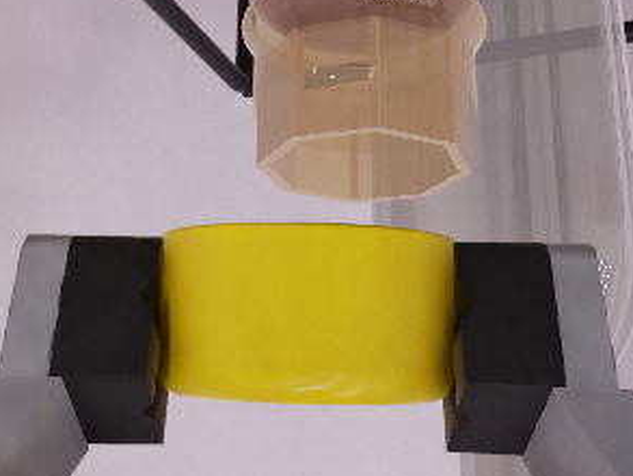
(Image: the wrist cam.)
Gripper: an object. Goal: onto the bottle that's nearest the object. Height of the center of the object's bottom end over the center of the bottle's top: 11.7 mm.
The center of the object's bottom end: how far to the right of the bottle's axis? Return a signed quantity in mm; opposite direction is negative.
-6.3
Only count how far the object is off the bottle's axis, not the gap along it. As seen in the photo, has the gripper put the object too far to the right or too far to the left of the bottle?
It has put it too far to the left.
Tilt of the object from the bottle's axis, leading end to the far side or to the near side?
Near side
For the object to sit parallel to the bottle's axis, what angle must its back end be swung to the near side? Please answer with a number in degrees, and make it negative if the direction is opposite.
+12
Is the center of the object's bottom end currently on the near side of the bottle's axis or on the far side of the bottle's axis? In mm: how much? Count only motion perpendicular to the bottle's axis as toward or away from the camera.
10.1 mm to the near side
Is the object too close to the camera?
Yes.
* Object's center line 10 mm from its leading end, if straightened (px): (307, 329)
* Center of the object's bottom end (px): (308, 237)
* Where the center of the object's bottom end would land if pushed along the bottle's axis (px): (309, 136)
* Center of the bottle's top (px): (364, 168)
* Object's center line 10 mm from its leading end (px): (306, 331)
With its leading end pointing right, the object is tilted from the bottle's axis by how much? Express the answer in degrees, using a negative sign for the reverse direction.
+1
